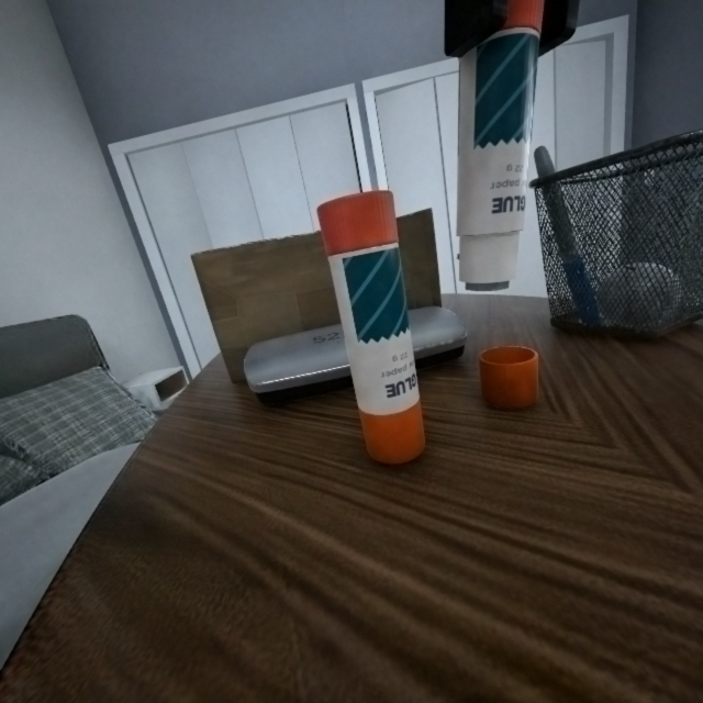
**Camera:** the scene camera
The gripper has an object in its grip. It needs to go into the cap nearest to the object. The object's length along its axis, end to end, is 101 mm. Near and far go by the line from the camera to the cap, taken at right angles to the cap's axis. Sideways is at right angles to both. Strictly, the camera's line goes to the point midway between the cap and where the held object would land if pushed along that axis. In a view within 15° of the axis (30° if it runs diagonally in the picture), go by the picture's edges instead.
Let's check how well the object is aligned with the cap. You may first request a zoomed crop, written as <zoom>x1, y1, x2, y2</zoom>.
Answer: <zoom>323, 60, 703, 440</zoom>
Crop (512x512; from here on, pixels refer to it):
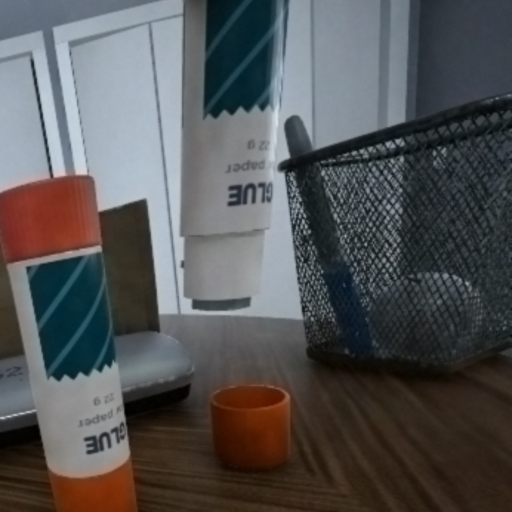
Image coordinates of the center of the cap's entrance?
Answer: [247, 396]
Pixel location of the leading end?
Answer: [219, 306]
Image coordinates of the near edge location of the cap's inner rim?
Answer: [249, 408]
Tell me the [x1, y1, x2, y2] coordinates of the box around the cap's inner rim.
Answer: [212, 385, 285, 408]
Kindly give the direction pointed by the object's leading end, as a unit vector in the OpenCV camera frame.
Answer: [0.10, 0.94, 0.34]
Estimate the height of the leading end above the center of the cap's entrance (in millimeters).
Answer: 35.6 mm
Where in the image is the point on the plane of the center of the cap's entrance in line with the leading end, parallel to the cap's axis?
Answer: [225, 404]
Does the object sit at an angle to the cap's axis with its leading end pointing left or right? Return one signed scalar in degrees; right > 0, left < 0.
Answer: -5.7
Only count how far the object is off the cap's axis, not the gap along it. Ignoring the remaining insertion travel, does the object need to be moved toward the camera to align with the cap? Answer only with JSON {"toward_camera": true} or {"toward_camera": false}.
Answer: {"toward_camera": false}
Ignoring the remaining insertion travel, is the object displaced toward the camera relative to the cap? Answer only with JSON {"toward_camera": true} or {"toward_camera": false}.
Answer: {"toward_camera": true}
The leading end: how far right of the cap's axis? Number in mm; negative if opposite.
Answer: -7.4
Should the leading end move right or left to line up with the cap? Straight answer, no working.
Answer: right
